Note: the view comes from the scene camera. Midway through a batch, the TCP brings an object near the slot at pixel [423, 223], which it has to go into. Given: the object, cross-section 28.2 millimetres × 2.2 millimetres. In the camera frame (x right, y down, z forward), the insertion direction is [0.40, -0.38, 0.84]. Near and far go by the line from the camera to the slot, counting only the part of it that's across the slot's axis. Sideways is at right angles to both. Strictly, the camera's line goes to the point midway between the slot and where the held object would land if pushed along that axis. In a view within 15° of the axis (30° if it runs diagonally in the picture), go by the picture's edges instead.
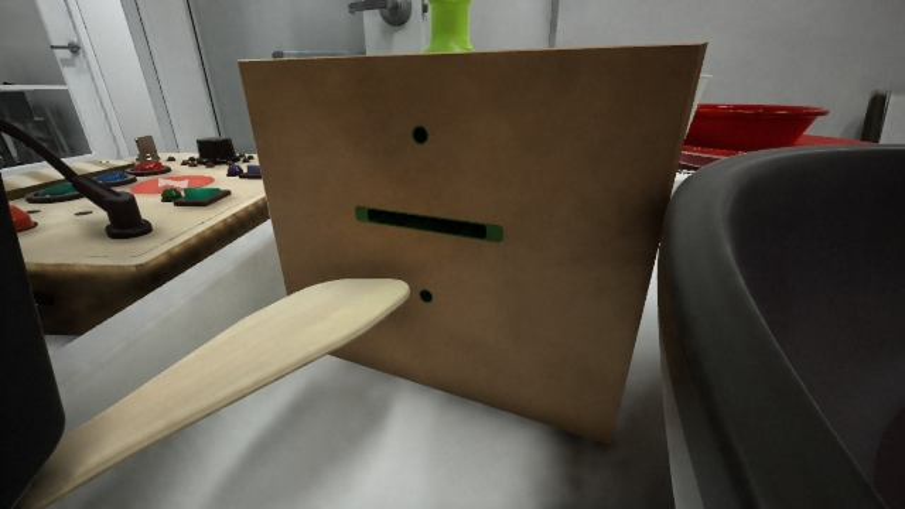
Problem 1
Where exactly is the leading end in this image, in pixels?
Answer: (371,282)

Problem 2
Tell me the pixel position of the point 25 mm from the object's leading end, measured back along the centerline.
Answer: (286,333)

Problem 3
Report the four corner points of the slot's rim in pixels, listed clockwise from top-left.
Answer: (367,208), (486,225), (486,239), (368,221)

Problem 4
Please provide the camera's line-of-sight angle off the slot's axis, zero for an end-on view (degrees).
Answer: 33.6°

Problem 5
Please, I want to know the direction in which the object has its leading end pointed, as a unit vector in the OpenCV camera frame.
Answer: [0.40, -0.29, 0.87]

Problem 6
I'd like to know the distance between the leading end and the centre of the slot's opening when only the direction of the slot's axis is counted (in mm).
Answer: 6.1 mm

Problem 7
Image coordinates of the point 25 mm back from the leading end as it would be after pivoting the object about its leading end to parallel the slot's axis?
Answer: (289,345)

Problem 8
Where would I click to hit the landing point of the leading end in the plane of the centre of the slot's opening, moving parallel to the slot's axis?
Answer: (386,271)

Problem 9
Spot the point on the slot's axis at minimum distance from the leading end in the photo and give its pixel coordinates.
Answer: (409,232)

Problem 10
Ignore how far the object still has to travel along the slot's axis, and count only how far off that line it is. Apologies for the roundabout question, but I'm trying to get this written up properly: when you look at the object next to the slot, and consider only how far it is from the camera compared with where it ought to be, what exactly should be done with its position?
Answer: Move it closer to the camera

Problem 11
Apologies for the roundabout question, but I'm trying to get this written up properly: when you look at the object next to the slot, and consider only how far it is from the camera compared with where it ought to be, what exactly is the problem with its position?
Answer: It's too far from the camera

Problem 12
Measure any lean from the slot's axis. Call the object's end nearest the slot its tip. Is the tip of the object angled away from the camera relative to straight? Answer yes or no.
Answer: yes

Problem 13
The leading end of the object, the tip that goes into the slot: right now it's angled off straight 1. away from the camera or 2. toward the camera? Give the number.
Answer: 1

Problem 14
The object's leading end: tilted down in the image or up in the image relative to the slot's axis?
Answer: down

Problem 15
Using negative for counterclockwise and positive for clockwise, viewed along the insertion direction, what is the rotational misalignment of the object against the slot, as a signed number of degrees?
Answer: -11.1°

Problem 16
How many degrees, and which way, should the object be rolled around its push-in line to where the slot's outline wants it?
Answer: 11.1° clockwise.
